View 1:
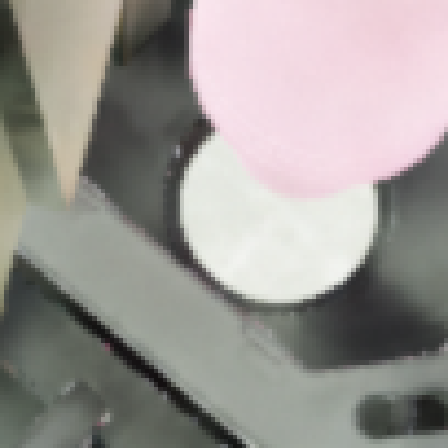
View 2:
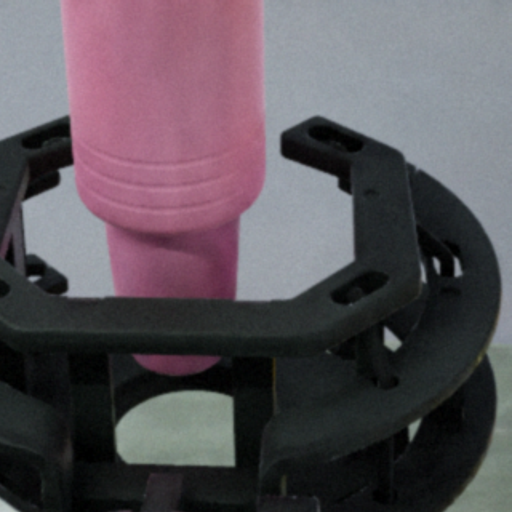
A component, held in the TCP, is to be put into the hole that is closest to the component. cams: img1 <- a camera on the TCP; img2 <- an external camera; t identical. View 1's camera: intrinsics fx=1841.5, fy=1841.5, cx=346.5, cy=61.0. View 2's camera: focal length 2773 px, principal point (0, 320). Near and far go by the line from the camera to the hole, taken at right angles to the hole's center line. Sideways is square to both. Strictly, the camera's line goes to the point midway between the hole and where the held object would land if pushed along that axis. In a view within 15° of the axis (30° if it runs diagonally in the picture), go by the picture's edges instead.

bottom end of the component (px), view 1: (299, 142)
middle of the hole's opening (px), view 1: (279, 199)
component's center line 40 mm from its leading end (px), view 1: (332, 44)
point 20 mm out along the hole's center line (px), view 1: (296, 159)
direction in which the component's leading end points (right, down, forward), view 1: [-0.12, 0.32, 0.94]
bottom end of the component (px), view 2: (178, 350)
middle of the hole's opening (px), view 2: (188, 418)
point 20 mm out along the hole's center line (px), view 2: (186, 325)
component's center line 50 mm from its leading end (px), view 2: (167, 109)
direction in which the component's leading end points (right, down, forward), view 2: [0.08, 0.80, 0.59]
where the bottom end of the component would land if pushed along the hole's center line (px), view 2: (180, 401)
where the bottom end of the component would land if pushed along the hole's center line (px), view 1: (290, 165)

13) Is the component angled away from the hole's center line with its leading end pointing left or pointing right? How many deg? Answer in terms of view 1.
right, 1.1°

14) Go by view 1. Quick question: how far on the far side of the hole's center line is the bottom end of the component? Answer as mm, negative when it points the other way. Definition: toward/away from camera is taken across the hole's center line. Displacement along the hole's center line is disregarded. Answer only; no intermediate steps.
5.1

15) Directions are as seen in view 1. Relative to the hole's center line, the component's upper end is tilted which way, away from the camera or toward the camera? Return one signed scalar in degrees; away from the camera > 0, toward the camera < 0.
-0.9

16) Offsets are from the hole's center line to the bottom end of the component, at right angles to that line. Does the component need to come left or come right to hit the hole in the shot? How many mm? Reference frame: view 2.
Right, 1.5 mm

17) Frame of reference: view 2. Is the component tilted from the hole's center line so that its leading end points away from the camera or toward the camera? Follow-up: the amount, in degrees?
away, 1.1°
